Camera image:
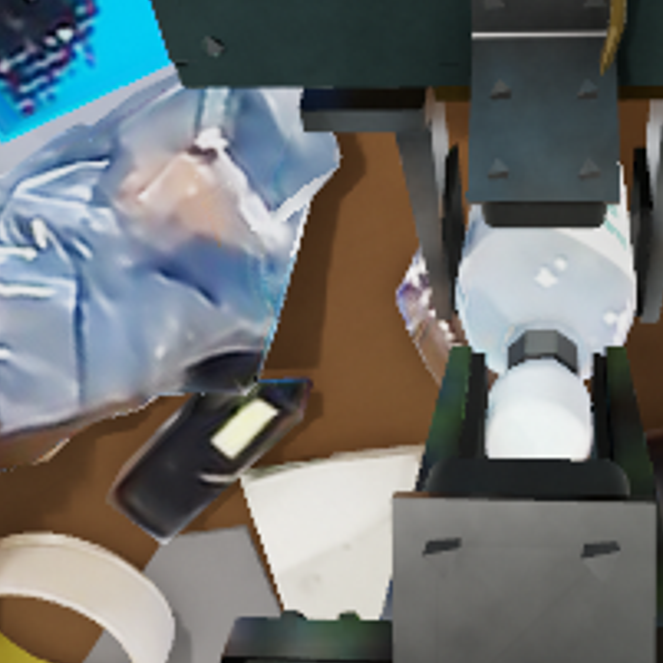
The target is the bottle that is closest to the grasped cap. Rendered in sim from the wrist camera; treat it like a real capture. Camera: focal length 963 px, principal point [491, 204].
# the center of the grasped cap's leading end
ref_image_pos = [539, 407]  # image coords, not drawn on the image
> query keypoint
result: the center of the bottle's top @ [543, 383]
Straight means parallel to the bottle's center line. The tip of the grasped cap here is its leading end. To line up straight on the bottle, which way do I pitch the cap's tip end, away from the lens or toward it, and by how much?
Toward the lens, 8°
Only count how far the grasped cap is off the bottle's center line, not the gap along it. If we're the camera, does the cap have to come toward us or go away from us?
away from us
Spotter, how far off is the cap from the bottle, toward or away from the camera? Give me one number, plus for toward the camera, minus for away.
+3.0 mm
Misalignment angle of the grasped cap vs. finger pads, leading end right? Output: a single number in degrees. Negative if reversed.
0
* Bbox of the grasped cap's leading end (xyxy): [487, 362, 591, 451]
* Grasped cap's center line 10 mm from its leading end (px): [538, 435]
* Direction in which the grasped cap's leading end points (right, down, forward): [0.07, -0.35, 0.94]
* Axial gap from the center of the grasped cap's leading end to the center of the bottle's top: 11.8 mm
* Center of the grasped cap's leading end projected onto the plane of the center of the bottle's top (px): [540, 372]
